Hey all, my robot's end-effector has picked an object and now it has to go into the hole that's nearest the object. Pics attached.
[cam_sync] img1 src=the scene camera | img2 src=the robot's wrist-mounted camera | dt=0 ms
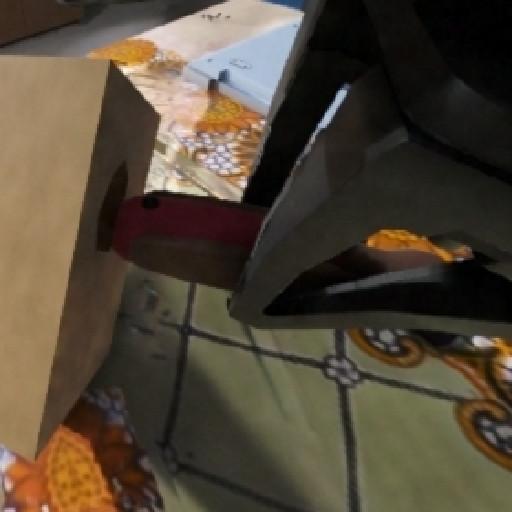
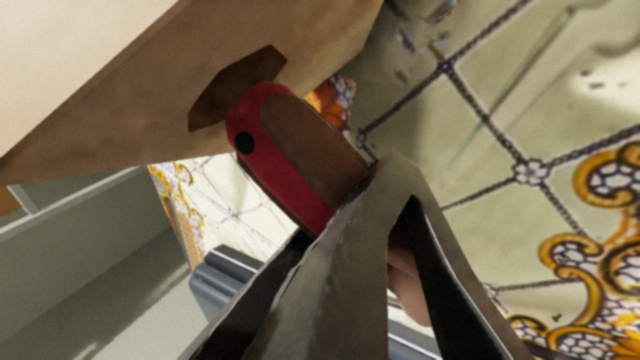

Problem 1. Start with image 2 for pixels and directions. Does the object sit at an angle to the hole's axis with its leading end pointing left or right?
left
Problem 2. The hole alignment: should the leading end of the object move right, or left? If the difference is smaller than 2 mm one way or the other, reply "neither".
neither
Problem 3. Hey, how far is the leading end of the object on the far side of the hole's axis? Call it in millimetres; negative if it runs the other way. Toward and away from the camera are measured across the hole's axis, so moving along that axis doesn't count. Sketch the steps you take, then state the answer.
Image 2: leading end at (245, 101), hole at (237, 91)
Image 1: leading end at (115, 225), hole at (113, 210)
Let g be the gap along the axis, d the offset away from image 2's camera, and s the offset to the right in image 2
s ≈ 0.0 mm
In image 2 it looks 3.4 mm out along the axis: 0.96 g + 0.29 d = 3.4
In image 1 it looks 5.1 mm across the axis (down is positive): 1.0 d + 0.02 s = 5.1
Solving: g = 2.0 mm, d = 5.1 mm
So: 5.1
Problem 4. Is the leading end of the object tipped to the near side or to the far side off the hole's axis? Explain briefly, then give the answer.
Leading end at (245, 101)
50 mm back along its center line: (359, 221)
If it were straight, that would be at (346, 230)
The difference has a component of 1.4 px to the near side
At about 0.98 px/mm, that's 1.4 / 0.98 = 1.4 mm
Its back end leans asin(1.4 / 50) = 2° that way, so its leading end points to the far side
So: far side
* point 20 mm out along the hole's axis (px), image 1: (171, 222)
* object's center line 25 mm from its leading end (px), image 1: (189, 239)
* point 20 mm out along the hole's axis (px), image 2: (282, 149)
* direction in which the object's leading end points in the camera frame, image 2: [-0.69, -0.72, -0.08]
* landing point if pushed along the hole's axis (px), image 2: (241, 95)
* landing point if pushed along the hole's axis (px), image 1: (109, 224)
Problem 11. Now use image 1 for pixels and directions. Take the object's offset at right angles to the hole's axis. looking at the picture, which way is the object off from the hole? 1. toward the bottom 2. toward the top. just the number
1
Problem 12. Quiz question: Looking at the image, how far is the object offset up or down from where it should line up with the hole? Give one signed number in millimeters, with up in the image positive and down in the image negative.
-5.1 mm
